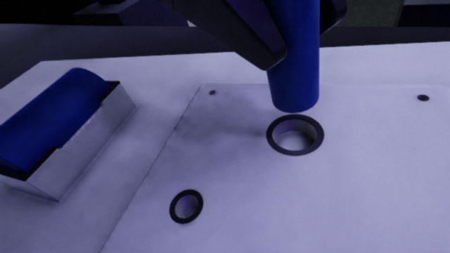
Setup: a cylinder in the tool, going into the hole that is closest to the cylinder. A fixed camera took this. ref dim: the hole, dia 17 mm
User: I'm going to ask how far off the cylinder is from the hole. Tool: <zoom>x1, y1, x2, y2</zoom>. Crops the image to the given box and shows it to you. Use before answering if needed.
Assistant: <zoom>170, 0, 410, 240</zoom>
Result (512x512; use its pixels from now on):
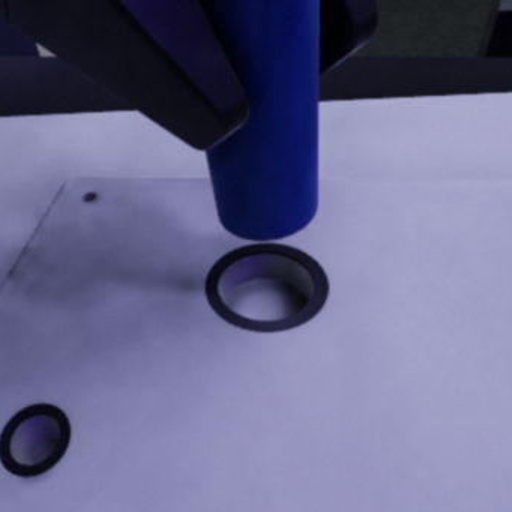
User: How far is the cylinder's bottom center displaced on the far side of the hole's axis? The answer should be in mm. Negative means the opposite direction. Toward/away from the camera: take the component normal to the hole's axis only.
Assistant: 3.7
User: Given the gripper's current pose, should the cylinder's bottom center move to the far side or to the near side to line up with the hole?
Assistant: near side
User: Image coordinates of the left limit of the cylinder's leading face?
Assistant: (218, 212)
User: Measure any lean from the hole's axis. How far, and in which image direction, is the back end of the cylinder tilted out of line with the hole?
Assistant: 3° to the left
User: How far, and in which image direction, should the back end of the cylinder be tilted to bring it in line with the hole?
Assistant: 3° to the right
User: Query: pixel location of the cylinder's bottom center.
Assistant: (266, 208)
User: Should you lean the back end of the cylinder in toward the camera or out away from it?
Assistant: away
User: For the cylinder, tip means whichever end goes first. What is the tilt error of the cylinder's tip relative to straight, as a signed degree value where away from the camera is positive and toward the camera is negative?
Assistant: +2°
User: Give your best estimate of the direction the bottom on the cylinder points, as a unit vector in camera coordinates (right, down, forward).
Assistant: [0.29, 0.64, 0.71]
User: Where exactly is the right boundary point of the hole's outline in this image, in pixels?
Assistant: (314, 283)
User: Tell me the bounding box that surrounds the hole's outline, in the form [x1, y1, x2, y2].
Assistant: [218, 251, 314, 321]
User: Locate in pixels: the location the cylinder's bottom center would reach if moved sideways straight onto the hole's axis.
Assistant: (263, 223)
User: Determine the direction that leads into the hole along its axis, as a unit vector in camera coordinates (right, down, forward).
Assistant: [0.23, 0.68, 0.70]
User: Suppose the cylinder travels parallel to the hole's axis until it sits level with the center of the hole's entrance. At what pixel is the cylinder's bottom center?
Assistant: (267, 269)
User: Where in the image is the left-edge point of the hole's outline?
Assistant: (217, 284)
